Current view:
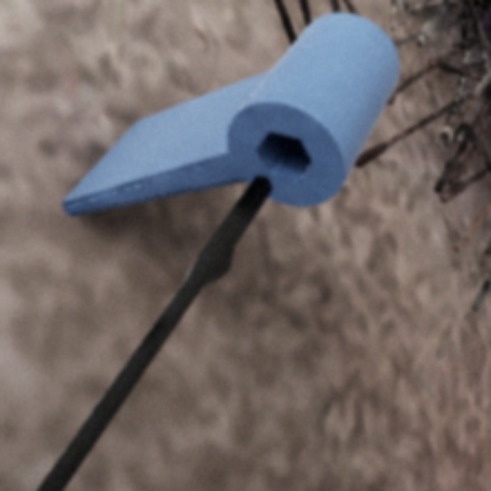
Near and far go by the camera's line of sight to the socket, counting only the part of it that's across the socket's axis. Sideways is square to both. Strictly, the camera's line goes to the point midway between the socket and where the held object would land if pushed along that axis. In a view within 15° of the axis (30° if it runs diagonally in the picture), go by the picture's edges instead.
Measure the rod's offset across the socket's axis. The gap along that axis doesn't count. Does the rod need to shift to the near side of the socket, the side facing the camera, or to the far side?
near
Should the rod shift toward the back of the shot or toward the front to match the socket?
Toward the front
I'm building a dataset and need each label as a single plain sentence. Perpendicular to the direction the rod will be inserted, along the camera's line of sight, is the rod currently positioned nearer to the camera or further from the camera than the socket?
It is positioned further from the camera.
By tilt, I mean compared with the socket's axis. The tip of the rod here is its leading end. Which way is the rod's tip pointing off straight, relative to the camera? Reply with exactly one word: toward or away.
away
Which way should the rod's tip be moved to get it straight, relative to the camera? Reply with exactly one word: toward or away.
toward
